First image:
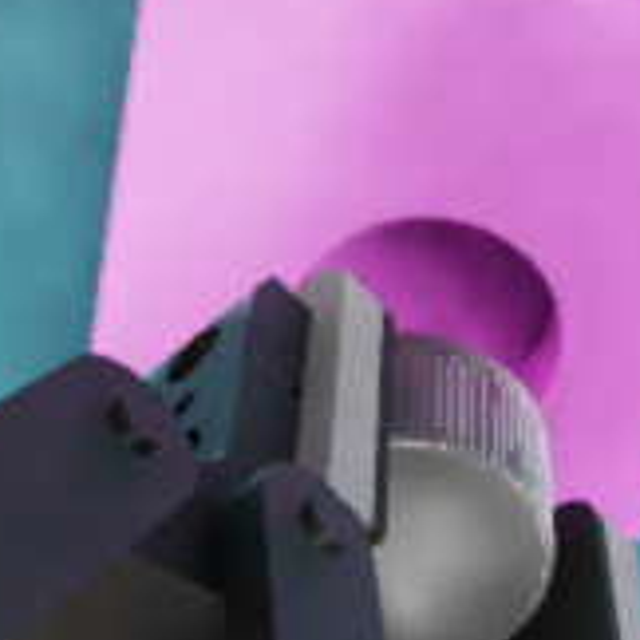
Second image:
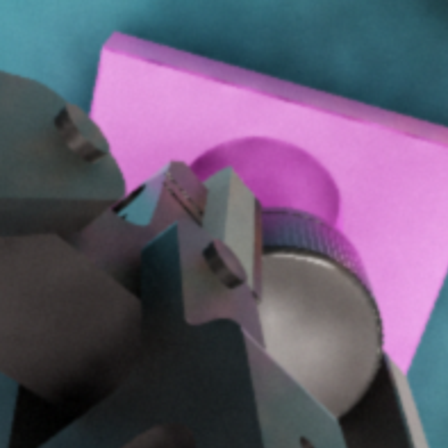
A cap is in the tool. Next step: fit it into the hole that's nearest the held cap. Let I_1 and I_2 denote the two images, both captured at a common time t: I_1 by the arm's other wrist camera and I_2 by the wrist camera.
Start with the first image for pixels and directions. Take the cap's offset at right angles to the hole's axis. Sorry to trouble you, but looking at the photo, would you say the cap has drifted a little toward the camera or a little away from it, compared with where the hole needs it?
toward
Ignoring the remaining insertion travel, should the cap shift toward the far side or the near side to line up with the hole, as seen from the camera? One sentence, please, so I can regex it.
It should shift toward the far side.
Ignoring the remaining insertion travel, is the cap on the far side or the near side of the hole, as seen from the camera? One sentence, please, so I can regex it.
It is on the near side.
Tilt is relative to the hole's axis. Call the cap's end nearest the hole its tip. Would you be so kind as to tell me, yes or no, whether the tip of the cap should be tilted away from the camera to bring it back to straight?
Yes
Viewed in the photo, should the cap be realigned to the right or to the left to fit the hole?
Right
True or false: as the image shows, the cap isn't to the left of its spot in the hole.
False
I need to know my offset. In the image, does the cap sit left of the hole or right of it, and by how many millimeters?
Left of it, 2.7 mm
